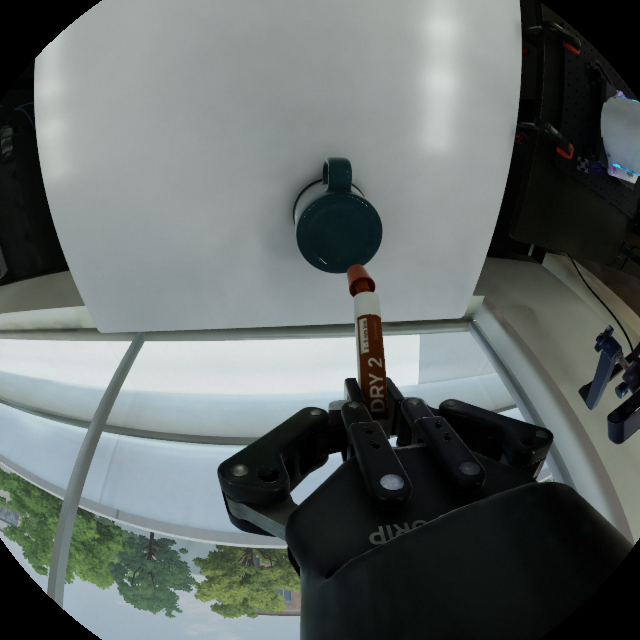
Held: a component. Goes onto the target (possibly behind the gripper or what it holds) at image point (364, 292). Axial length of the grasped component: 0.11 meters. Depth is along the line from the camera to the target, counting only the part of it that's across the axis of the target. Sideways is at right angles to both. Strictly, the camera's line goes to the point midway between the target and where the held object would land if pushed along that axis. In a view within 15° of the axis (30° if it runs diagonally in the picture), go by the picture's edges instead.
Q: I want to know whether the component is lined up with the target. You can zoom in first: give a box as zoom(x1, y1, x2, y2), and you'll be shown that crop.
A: zoom(320, 250, 420, 350)
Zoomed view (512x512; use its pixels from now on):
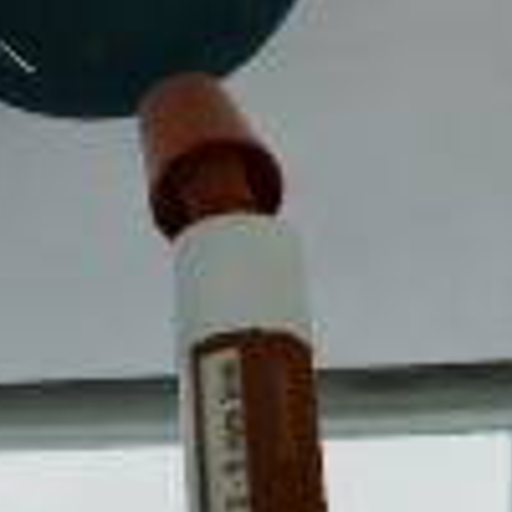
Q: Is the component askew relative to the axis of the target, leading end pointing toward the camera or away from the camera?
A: Toward
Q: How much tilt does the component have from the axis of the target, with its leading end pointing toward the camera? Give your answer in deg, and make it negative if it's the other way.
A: 21
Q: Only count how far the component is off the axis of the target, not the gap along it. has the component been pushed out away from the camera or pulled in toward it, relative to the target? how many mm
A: pushed out away from the camera, 1.5 mm
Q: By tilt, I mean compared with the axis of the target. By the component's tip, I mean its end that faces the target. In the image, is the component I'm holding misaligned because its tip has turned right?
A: Yes
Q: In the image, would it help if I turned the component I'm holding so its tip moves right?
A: No
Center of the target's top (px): [226, 218]
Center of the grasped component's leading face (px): [234, 247]
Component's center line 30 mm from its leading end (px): [254, 459]
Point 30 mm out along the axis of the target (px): [281, 358]
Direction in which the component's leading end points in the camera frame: [0.00, -0.89, 0.46]
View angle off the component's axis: 59°
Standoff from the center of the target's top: 4.6 mm
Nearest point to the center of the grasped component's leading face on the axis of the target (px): [233, 237]
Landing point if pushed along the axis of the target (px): [227, 227]
